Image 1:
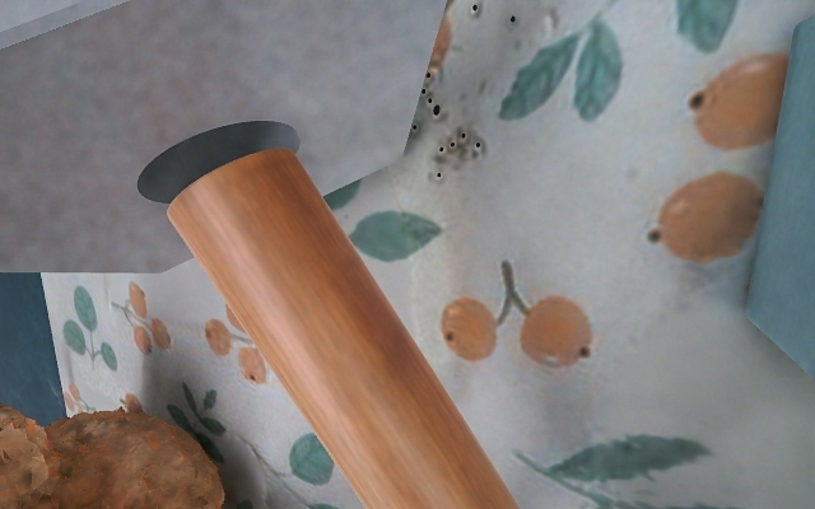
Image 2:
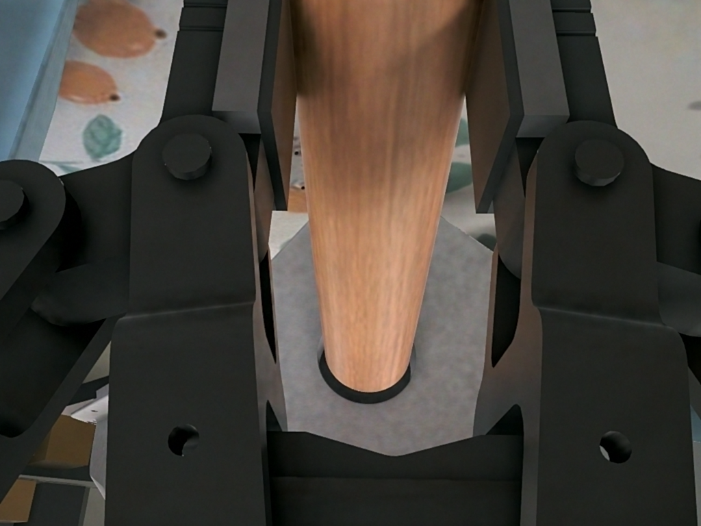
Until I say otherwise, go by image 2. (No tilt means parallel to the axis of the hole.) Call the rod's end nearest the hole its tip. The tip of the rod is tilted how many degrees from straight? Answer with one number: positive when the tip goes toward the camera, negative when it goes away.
+6.8°
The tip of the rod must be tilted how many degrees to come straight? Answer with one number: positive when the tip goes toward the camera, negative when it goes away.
-6.8°
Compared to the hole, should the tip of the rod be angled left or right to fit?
Left.
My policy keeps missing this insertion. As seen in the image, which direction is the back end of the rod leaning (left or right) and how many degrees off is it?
Left, 2.2 degrees
